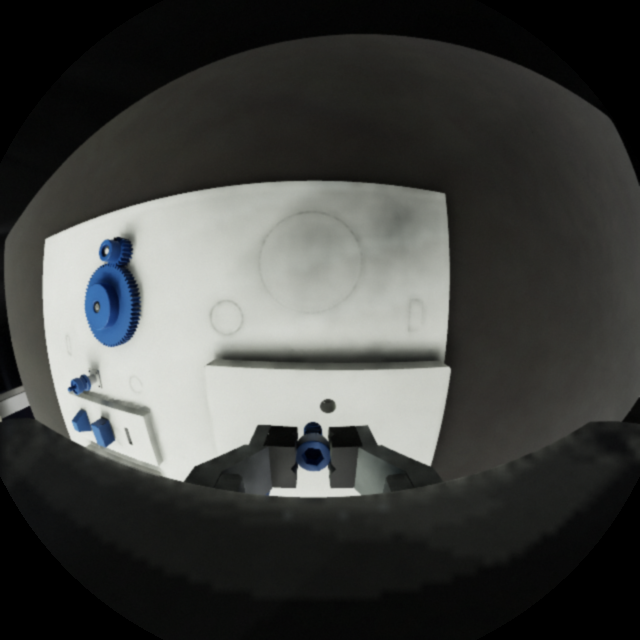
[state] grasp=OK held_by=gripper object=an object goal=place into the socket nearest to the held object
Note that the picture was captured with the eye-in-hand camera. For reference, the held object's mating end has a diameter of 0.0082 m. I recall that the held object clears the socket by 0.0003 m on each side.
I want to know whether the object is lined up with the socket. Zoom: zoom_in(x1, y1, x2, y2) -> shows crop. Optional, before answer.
zoom_in(260, 360, 380, 480)
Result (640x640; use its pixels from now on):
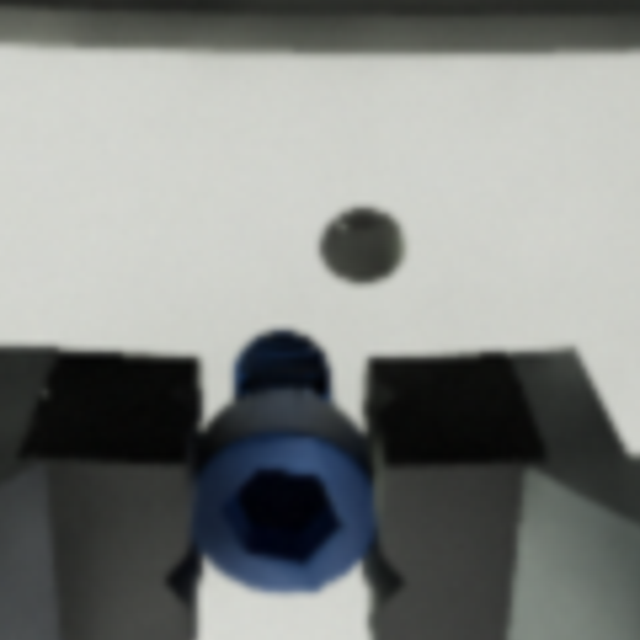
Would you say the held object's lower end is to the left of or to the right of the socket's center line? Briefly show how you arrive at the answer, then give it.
Leading end at (281, 372), socket at (363, 246)
Gap along the axis ≈ 31.7 mm
Pushed straight in, it lands at (290, 217)
Its miss has a component of 72.7 px to the left
Scale that way ≈ 9.28 px/mm
Offset = 72.7 / 9.28 = 7.8 mm
So: Left
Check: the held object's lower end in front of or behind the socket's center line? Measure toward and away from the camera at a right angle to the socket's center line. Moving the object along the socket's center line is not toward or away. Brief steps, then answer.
Leading end at (281, 372), socket at (363, 246)
Gap along the axis ≈ 31.7 mm
Pushed straight in, it lands at (290, 217)
Its miss has a component of 29.5 px toward the viewer
Scale that way ≈ 8.18 px/mm
Offset = 29.5 / 8.18 = 3.6 mm
So: In front
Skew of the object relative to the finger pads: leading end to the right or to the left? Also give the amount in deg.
1° right
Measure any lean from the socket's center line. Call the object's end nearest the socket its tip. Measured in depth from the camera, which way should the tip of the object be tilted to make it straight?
Toward the camera
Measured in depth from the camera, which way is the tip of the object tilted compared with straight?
Away from the camera
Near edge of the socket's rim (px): (363, 209)
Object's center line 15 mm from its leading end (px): (280, 439)
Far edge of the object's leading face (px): (282, 415)
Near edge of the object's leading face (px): (281, 327)
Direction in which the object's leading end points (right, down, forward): [-0.02, 0.09, 1.00]
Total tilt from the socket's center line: 12°
